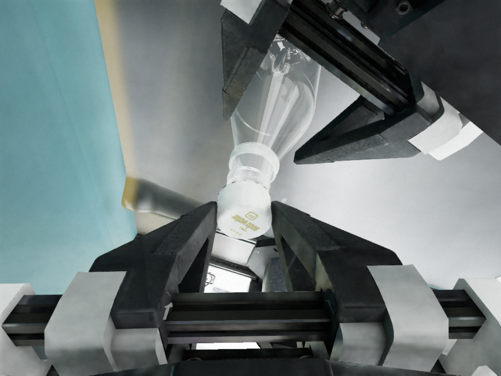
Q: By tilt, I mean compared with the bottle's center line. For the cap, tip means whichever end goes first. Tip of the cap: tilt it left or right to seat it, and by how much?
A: Right by 13°
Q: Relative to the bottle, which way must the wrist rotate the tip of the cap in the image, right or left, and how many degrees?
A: Right, 13 degrees
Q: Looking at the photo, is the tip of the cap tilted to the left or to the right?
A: To the left.
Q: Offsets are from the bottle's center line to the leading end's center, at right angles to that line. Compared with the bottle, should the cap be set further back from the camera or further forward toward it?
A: Further forward
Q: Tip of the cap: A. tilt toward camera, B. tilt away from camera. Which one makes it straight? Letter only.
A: A
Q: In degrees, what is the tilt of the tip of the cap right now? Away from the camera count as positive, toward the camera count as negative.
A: +8°
